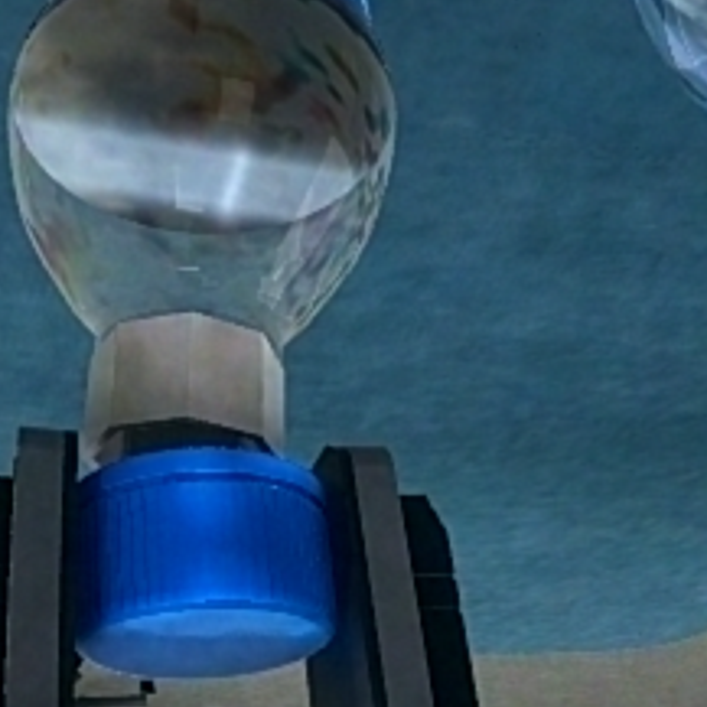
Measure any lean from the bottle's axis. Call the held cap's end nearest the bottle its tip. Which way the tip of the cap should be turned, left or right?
It should be turned to the right.

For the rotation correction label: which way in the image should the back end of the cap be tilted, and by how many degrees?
Left, 5°

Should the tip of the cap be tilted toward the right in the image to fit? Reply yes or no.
yes

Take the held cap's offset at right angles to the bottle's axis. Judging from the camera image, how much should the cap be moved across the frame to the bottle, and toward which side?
1.7 mm toward the left

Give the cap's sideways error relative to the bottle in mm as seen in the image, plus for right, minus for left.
+1.7 mm

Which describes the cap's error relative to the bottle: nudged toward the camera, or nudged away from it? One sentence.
It's nudged toward the camera.
